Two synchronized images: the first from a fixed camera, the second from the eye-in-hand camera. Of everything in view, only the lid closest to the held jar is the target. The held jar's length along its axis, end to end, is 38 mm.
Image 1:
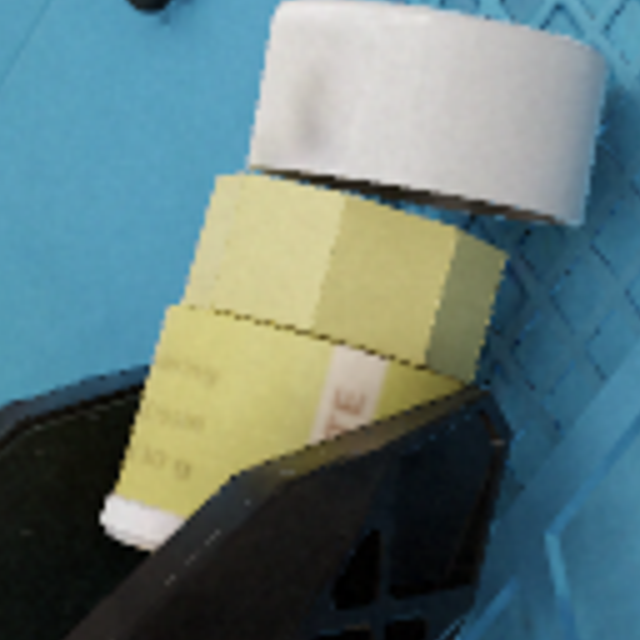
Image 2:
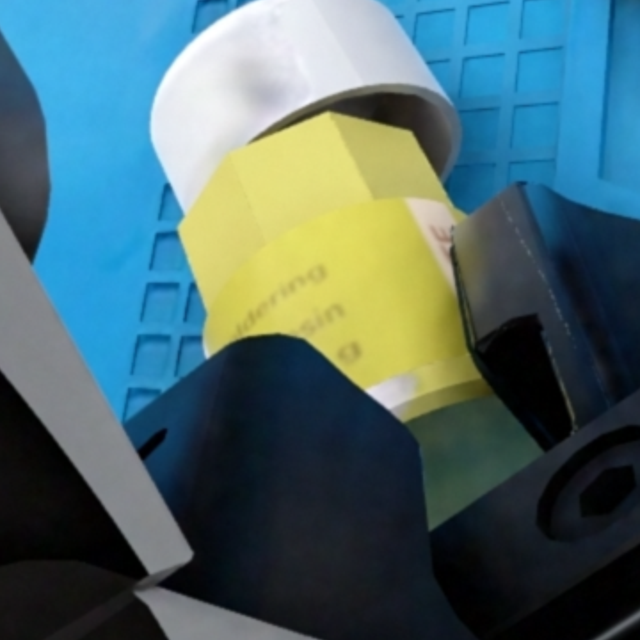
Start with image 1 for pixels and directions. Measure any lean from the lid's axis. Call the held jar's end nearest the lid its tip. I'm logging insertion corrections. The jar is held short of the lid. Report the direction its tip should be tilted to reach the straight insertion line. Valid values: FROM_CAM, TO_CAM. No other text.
TO_CAM
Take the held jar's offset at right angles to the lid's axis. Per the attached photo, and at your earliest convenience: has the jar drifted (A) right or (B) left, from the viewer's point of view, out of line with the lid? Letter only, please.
B
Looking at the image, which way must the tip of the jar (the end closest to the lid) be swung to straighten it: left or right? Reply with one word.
left
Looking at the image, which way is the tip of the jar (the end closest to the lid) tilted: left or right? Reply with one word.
right
